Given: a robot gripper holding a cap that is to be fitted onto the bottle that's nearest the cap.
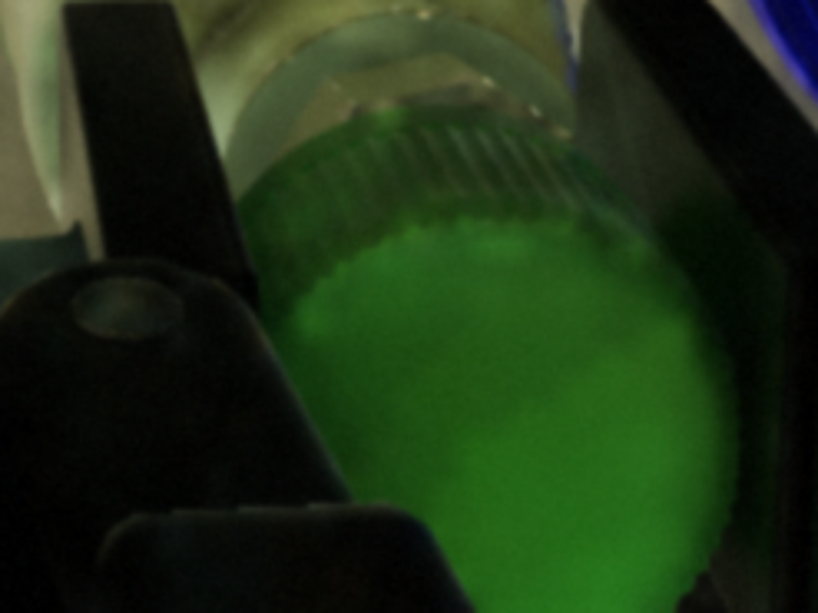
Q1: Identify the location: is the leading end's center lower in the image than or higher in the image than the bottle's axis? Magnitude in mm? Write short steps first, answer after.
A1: Leading end at (427, 336), bottle at (450, 249)
Gap along the axis ≈ 23.8 mm
Pushed straight on, it lands at (351, 246)
Its miss has a component of 4.0 px toward the top of the picture
Scale that way ≈ 16.08 px/mm
Offset = 4.0 / 16.08 = 0.2 mm
Answer: Higher, 0.2 mm
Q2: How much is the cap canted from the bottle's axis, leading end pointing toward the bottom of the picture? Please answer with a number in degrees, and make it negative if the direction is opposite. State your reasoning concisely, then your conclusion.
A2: Leading end at (427, 336)
10 mm back along its center line: (465, 412)
If it were straight, that would be at (466, 383)
The difference has a component of 30.2 px toward the bottom of the picture
At about 19.81 px/mm, that's 30.2 / 19.81 = 1.5 mm
Its tail end leans asin(1.5 / 10) = 9° that way, so its leading end points toward the top of the picture
Answer: -9
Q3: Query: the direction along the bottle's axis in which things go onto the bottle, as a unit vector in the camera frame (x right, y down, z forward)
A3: [-0.05, 0.00, 1.00]
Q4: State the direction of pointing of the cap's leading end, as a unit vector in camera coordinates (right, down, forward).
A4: [-0.04, -0.15, 0.99]
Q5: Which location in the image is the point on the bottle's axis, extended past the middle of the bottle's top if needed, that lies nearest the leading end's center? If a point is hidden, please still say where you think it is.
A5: (541, 339)
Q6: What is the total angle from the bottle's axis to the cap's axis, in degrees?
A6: 9°
